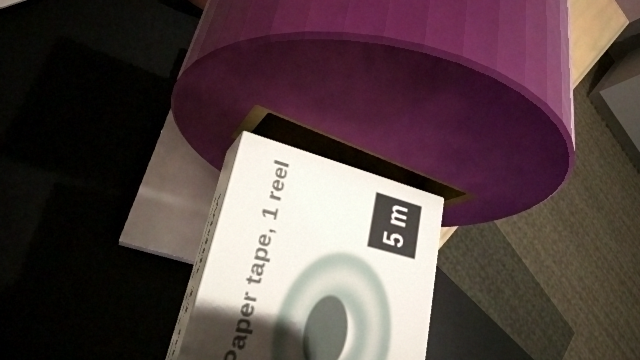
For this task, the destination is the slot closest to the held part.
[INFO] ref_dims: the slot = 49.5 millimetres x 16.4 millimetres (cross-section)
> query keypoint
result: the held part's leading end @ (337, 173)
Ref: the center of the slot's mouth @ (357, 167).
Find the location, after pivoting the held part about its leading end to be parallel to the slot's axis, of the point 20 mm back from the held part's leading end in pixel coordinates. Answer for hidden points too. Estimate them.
(320, 258)
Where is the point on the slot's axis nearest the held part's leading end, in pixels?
(356, 173)
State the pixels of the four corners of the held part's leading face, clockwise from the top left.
(243, 126), (444, 197), (406, 207), (227, 148)
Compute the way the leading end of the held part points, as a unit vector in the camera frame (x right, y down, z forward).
[0.20, -0.93, 0.30]
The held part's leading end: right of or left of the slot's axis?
Left
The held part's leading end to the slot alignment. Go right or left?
Right
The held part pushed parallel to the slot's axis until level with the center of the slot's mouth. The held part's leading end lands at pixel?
(338, 167)
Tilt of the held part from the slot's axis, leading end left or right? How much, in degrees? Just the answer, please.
0°
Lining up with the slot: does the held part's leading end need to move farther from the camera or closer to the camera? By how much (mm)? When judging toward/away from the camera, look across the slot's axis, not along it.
1.8 mm closer
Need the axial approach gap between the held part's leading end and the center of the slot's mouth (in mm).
1.5
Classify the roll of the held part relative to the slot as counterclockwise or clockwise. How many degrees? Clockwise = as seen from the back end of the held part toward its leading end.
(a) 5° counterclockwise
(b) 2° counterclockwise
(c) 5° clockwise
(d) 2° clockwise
b
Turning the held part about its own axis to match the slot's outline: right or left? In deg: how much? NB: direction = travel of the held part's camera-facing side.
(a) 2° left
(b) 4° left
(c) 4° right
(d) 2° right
d
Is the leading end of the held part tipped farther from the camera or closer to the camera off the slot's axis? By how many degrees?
4° closer
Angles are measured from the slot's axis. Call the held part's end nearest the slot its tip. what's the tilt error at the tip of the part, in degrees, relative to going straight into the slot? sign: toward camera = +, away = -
+4°
